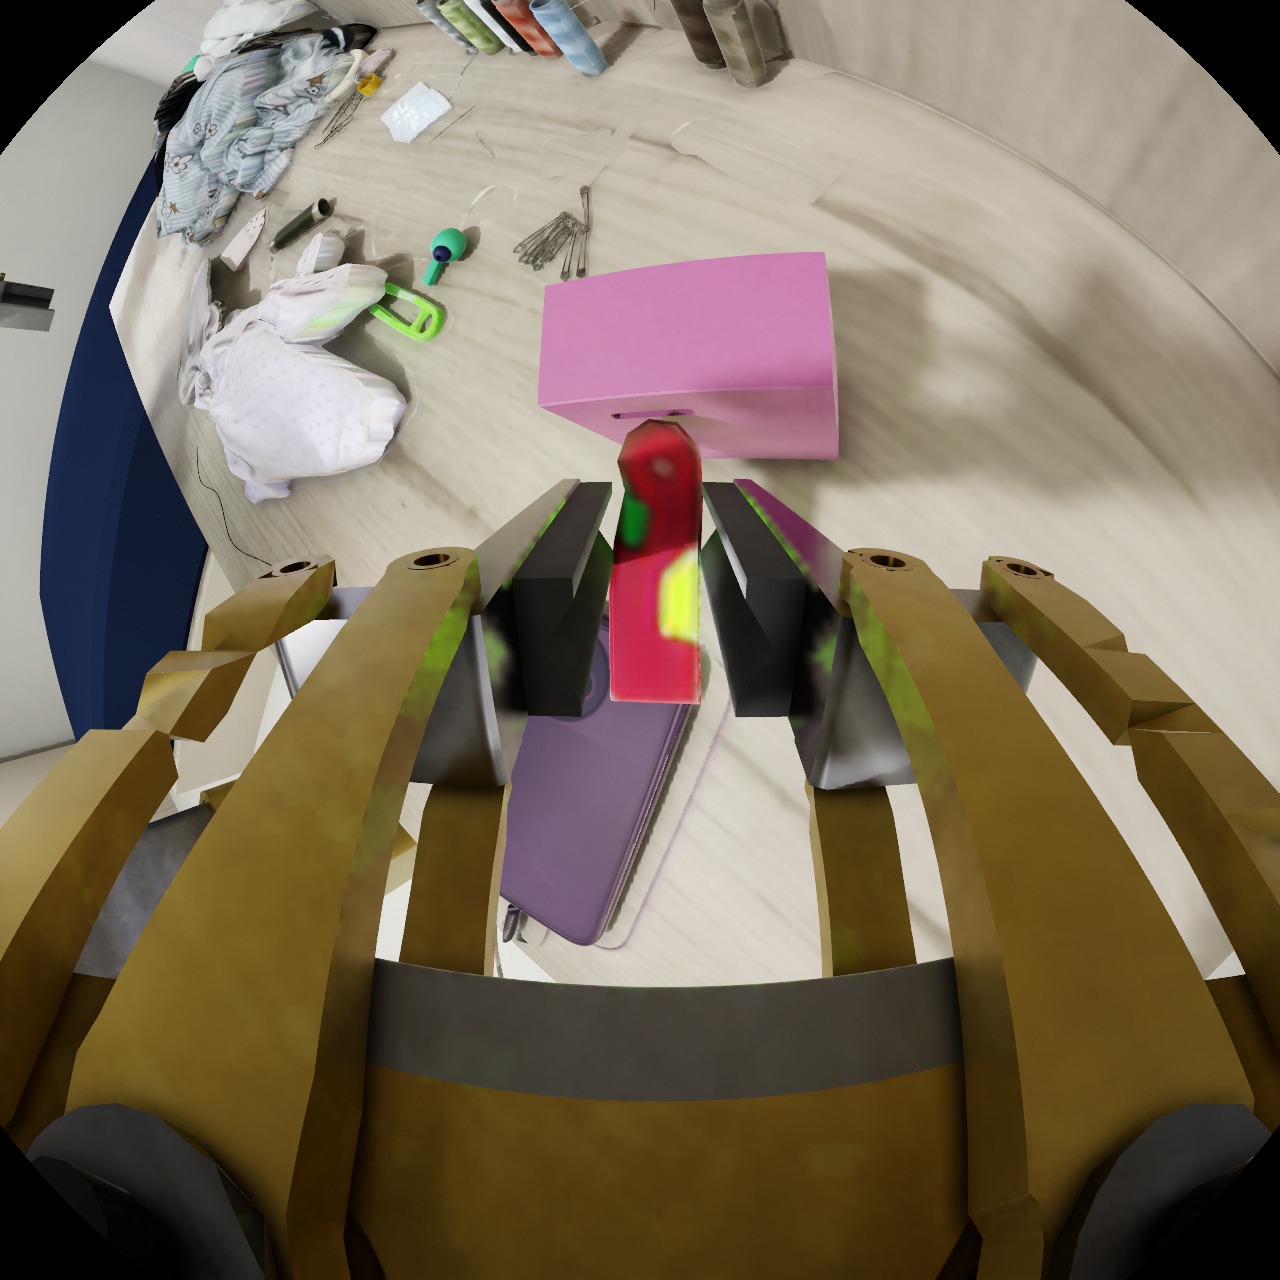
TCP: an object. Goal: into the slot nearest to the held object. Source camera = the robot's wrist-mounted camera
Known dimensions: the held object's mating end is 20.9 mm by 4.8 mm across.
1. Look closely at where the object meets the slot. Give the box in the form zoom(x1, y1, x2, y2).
zoom(410, 270, 890, 750)
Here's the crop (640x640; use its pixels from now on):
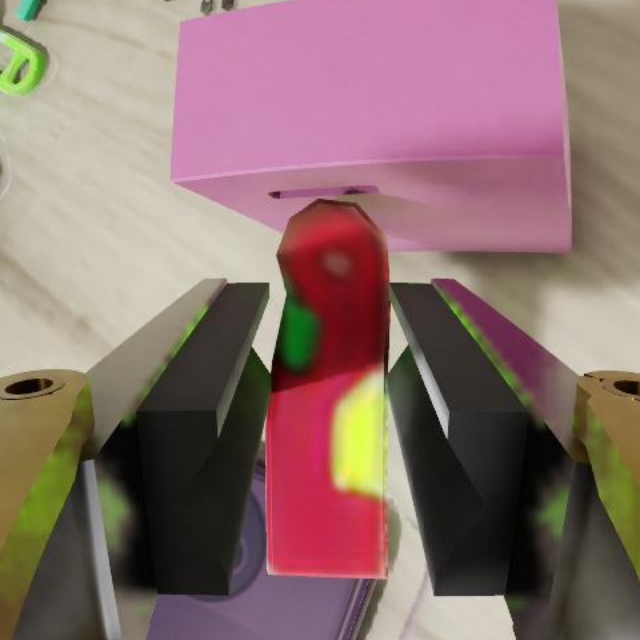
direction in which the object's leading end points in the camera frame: [0.00, -0.96, -0.27]
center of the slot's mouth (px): [323, 191]
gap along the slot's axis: 3 mm
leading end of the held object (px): [333, 199]
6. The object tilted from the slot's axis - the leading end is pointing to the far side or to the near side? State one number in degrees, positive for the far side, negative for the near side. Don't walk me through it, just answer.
-7
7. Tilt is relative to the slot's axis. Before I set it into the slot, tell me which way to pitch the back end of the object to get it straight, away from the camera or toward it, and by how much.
Toward the camera by 7°
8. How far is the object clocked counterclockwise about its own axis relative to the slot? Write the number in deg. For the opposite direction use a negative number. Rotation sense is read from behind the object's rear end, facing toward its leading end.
-18
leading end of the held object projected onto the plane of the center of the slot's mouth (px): [333, 186]
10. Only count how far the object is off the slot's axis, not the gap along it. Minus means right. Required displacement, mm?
2 mm
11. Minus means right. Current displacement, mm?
-2 mm
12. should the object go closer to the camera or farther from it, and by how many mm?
farther from the camera, 4 mm
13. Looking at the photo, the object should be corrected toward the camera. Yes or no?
No
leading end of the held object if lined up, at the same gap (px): [322, 204]
